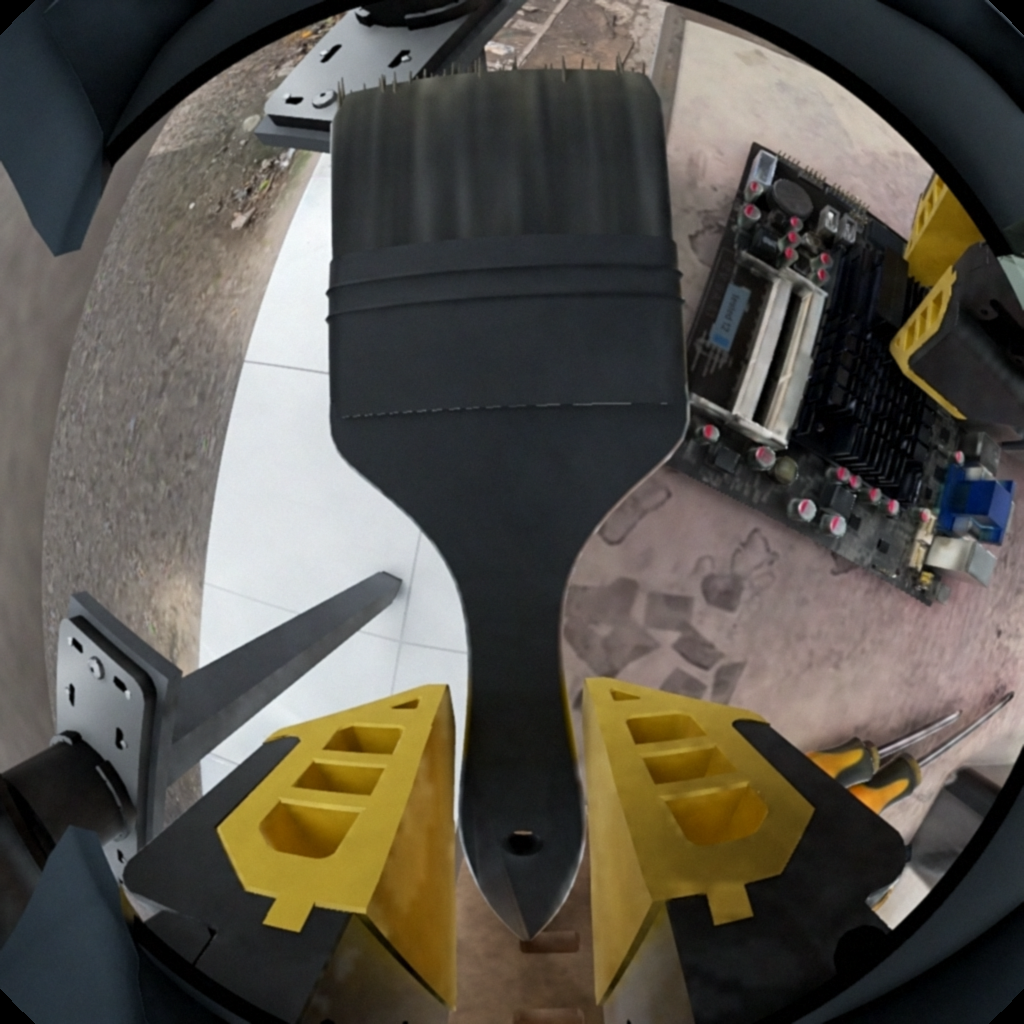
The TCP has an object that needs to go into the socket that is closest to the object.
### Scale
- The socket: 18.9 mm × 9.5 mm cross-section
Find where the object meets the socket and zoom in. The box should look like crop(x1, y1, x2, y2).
crop(460, 820, 660, 1020)
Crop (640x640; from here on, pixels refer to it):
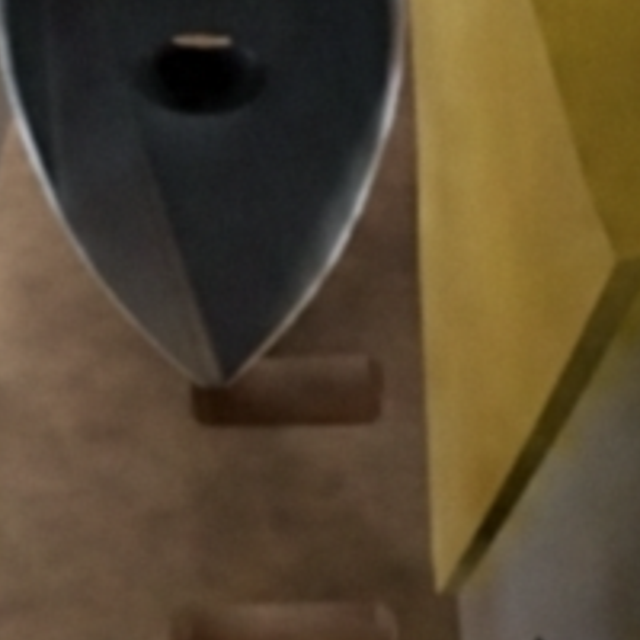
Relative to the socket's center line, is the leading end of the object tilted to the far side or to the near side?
Far side
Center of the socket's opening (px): [287, 391]
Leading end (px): [214, 370]
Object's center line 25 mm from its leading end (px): [209, 237]
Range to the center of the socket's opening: 17.0 cm
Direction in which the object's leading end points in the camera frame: [0.04, 0.99, 0.17]
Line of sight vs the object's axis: 30.1 deg
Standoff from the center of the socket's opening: 5.1 mm
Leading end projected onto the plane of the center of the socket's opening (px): [216, 398]
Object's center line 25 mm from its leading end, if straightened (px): [207, 212]
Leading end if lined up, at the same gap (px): [287, 363]
